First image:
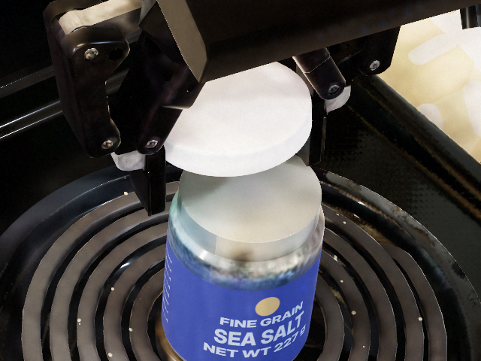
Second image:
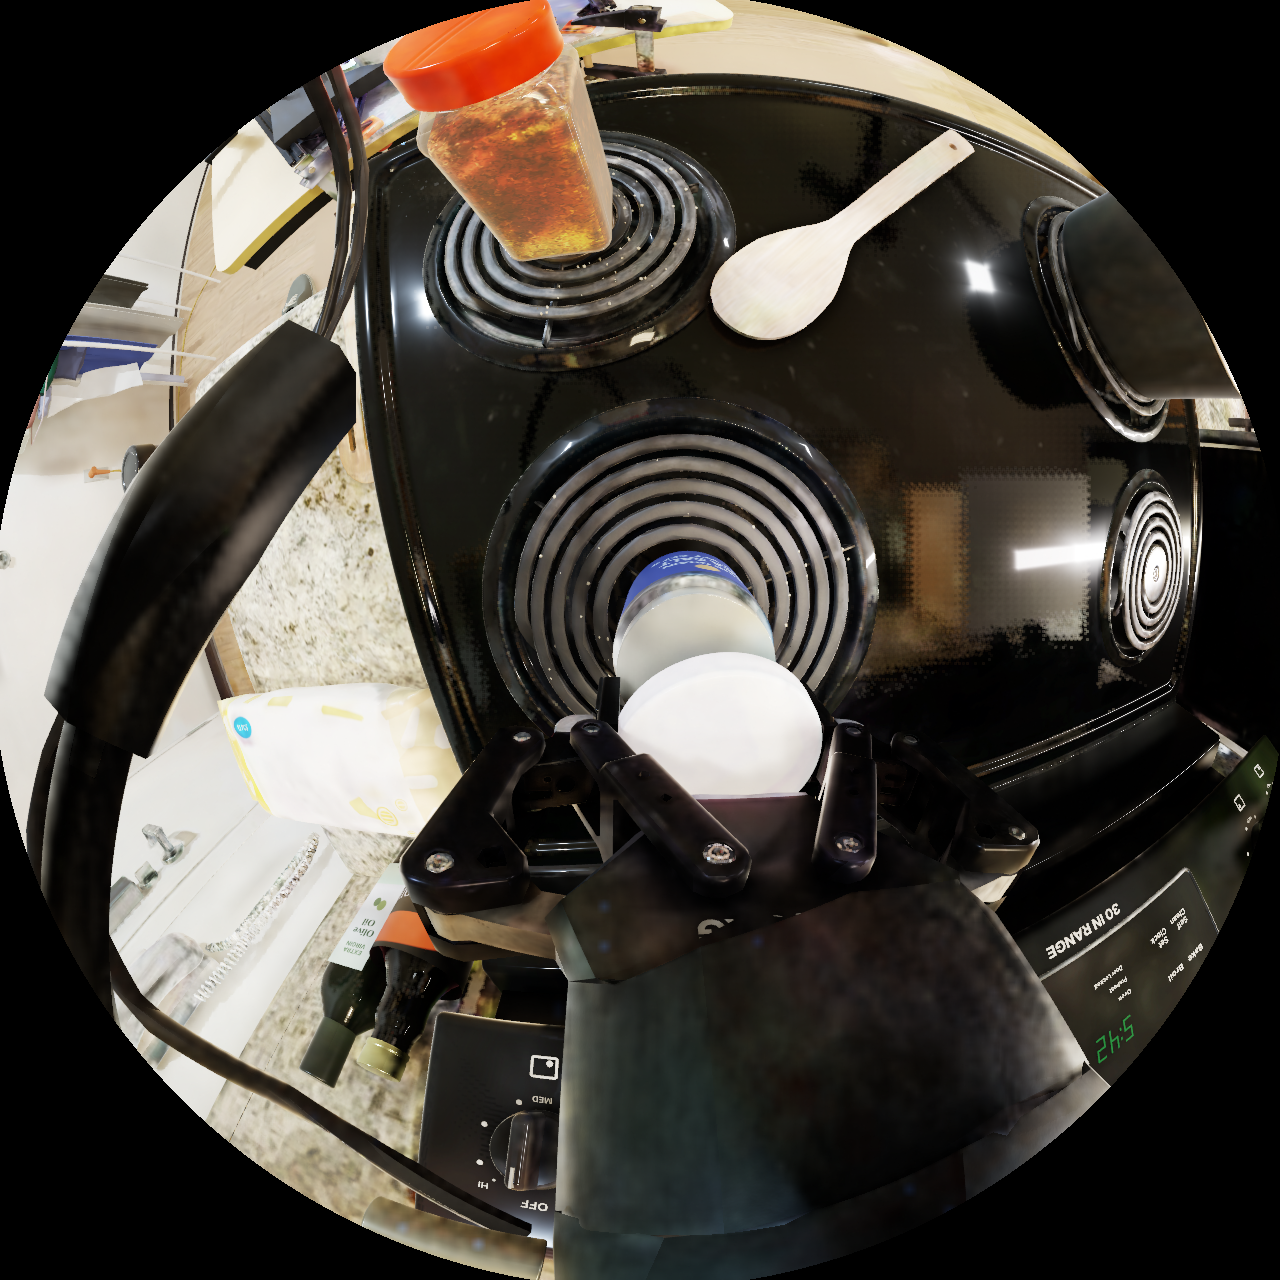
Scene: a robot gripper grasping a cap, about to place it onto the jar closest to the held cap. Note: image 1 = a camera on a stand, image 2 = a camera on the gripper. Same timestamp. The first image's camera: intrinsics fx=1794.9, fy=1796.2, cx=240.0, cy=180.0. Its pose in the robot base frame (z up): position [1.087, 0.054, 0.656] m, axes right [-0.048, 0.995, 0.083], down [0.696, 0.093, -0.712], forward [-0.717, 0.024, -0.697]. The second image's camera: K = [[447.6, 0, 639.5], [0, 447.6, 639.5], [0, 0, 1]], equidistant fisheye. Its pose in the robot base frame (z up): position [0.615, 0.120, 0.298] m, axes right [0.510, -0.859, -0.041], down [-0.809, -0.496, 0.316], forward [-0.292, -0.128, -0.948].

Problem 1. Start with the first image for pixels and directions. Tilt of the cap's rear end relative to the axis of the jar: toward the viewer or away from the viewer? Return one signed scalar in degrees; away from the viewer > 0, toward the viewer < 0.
4
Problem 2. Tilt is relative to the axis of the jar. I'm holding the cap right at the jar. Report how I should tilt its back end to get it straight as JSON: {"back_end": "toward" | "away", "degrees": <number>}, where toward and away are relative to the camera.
{"back_end": "toward", "degrees": 4}
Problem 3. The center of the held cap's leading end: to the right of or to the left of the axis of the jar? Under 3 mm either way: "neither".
left
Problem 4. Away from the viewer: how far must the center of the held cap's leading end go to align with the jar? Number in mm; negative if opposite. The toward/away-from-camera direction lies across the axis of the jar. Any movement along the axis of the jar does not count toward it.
-8.9
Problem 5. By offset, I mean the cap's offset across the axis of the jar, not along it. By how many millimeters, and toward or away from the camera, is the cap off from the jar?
8.9 mm away from the camera.
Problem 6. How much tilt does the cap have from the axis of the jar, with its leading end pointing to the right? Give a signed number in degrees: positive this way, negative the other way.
7
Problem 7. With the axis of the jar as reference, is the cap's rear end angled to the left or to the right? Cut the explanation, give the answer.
left
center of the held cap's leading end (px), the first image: (229, 124)
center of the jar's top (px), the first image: (250, 189)
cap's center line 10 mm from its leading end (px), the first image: (228, 104)
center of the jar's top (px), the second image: (697, 672)
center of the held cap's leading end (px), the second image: (715, 742)
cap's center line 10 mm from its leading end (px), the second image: (720, 762)
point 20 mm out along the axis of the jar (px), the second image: (701, 696)
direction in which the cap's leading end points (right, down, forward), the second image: [-0.02, -0.43, 0.90]
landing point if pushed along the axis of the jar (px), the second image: (707, 706)
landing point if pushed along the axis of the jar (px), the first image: (224, 170)
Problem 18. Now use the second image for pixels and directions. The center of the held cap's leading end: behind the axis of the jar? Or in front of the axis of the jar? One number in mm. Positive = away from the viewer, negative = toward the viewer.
14.3
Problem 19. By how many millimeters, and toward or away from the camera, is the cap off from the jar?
14.3 mm away from the camera.
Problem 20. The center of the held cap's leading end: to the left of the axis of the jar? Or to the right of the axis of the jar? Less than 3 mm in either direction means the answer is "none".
none
